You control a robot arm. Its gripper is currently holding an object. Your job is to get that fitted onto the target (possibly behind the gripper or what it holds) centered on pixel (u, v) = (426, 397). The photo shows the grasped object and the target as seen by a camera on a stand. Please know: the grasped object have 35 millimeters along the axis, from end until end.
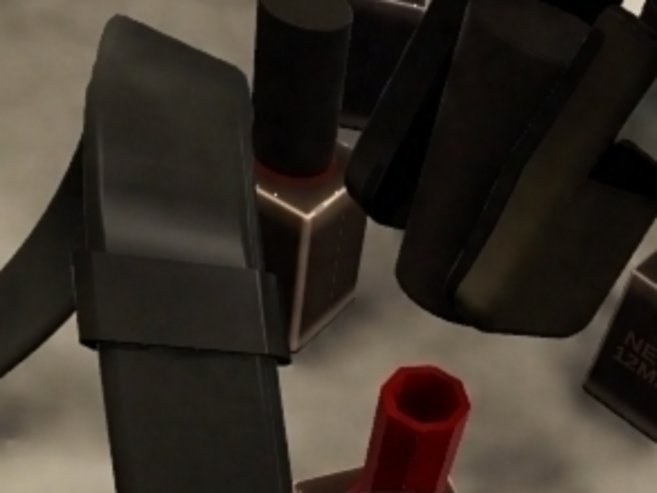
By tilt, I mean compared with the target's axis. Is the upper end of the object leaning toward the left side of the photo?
No

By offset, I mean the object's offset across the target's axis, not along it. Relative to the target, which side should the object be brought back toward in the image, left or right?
Left

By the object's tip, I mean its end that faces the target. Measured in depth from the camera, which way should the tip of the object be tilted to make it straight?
Away from the camera
